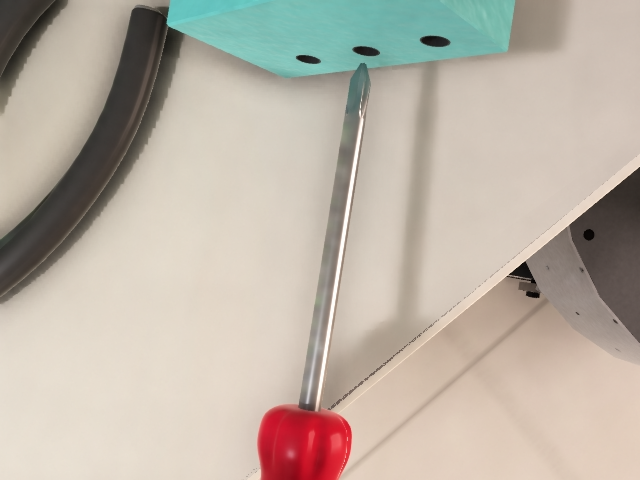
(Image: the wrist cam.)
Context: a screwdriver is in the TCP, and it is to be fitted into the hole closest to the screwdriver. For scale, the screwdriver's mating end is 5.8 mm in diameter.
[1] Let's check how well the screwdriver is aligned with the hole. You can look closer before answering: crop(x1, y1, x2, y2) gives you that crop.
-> crop(250, 20, 430, 200)
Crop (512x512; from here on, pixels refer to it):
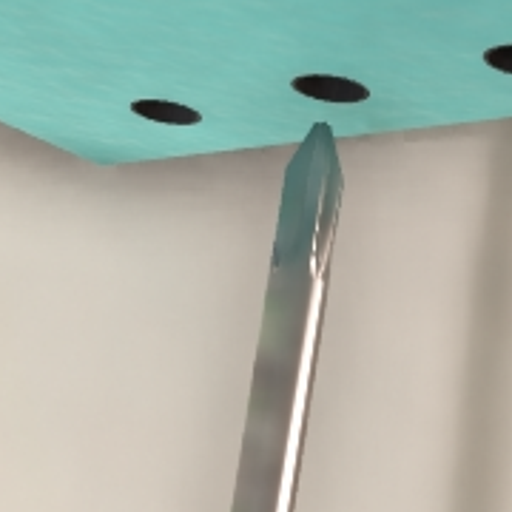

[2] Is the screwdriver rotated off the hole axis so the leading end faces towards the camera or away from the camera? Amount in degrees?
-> away, 5.3°

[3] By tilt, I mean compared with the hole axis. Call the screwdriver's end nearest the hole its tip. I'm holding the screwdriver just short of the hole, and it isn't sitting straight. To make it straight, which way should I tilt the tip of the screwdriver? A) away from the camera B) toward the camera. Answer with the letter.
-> B

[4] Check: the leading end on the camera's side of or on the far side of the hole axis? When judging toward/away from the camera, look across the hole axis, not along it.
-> camera's side

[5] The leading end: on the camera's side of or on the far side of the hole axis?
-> camera's side

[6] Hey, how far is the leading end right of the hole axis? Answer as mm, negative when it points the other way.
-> 0

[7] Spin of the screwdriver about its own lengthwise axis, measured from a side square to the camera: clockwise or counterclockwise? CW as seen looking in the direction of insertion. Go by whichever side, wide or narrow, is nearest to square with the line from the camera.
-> counterclockwise

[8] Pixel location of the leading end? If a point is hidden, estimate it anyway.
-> (323, 124)

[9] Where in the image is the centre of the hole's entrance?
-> (330, 88)

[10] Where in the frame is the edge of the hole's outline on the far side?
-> (328, 100)

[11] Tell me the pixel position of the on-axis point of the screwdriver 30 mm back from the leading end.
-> (274, 430)

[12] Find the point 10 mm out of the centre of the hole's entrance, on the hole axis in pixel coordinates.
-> (314, 191)

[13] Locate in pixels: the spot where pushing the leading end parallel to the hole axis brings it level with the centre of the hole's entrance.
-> (329, 82)

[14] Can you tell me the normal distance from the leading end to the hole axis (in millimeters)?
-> 2 mm
